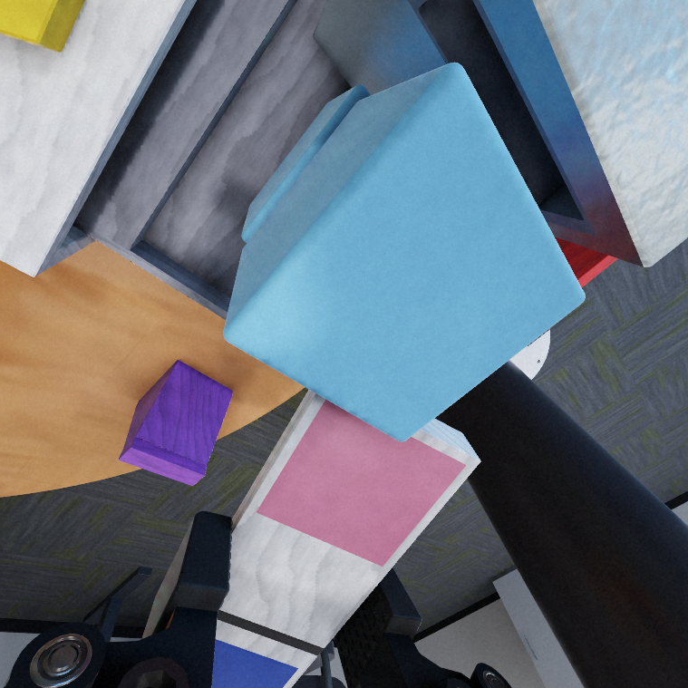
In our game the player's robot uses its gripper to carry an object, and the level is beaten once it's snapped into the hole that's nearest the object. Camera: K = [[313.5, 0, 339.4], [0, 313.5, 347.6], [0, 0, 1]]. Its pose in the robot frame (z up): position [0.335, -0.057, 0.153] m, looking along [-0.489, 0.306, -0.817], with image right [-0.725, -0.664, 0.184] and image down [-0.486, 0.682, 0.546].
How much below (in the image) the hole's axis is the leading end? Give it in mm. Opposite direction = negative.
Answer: 19.5
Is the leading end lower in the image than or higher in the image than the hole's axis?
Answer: lower
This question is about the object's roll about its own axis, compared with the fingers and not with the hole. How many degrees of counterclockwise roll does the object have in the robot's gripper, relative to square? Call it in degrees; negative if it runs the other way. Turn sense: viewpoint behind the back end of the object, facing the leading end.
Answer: 11
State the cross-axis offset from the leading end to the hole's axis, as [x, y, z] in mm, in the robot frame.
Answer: [20.1, 0.0, -5.7]
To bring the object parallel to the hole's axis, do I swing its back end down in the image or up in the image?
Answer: up
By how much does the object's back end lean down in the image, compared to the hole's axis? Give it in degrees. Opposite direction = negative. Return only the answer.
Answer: 13
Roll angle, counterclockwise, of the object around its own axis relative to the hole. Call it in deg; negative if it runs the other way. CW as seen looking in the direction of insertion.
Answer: 18
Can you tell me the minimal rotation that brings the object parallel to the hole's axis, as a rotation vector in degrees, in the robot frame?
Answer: [-8, 0, -10]
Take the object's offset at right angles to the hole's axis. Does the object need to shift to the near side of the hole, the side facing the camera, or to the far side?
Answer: near
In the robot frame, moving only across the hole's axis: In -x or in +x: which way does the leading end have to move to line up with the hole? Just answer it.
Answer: +x
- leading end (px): (401, 409)
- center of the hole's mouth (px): (509, 125)
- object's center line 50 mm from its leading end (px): (279, 582)
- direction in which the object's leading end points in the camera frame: [0.50, -0.83, -0.26]
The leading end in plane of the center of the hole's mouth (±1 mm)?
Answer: no
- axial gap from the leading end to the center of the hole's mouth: 39.2 mm
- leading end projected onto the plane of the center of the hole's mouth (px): (598, 240)
